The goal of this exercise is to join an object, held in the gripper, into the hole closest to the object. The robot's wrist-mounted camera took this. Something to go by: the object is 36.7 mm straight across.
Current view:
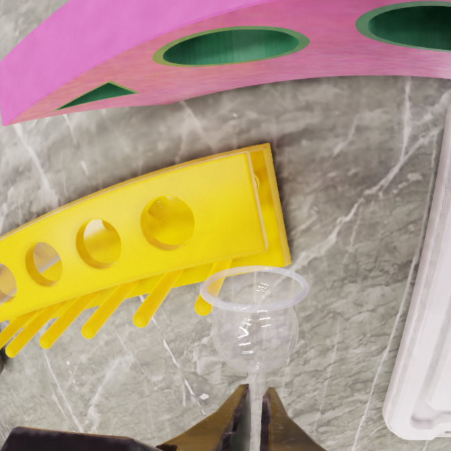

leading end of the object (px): (254, 282)
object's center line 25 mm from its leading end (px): (255, 345)
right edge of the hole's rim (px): (299, 45)
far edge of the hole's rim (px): (232, 62)
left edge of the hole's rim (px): (163, 59)
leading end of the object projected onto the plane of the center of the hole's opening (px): (231, 44)

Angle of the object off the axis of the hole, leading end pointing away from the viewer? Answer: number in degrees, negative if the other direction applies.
0

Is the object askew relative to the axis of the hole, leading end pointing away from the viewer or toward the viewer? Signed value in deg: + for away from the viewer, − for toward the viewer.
0

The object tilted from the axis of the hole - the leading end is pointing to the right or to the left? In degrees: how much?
5 deg right

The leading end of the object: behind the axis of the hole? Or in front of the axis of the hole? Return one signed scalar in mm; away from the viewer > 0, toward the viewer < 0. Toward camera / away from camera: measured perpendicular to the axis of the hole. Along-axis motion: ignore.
-5.7
